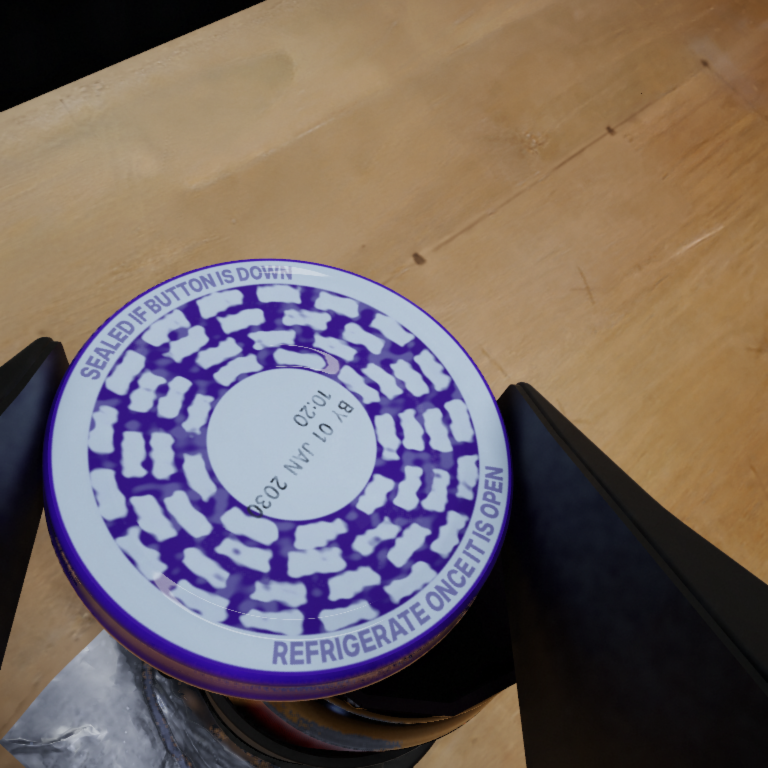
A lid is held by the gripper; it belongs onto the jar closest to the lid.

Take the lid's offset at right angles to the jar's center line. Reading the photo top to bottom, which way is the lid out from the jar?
Toward the top

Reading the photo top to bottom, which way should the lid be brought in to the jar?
Toward the bottom

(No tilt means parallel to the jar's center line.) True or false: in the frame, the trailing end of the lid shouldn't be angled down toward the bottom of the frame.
False

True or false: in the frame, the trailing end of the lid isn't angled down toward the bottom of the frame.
True

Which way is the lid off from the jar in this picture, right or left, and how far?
Left, 26.5 mm
